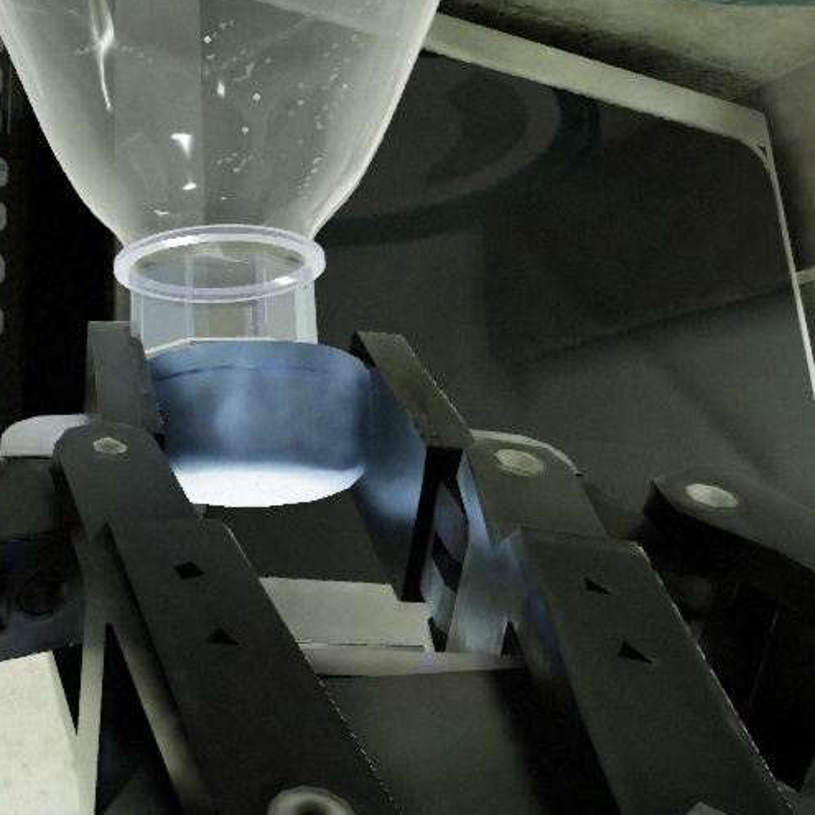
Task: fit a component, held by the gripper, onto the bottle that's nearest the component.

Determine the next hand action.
Swing the component's tail end 3° away from the camera, pivoting on its leading end. Shift the component 3 mm left. Then slide it straight on.
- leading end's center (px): (246,374)
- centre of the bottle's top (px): (222,363)
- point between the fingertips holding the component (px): (235,389)
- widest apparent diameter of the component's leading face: 234 px
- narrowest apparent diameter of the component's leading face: 69 px
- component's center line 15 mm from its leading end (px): (250,480)
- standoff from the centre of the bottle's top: 2 mm
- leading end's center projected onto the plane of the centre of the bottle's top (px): (246,363)
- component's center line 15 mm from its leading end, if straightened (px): (250,481)
